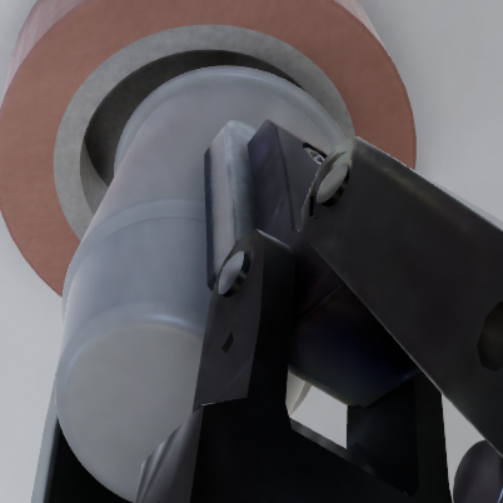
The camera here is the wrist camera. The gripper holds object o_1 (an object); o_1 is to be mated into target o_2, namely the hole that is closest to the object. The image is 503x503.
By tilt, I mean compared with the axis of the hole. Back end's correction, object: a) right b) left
a

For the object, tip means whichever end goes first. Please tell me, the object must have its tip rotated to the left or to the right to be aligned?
To the left.

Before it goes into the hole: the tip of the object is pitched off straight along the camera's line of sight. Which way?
Away from the lens

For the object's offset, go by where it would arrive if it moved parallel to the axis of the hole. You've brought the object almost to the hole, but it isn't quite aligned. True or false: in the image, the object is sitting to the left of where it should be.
False

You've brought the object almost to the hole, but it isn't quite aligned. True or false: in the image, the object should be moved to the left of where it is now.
True
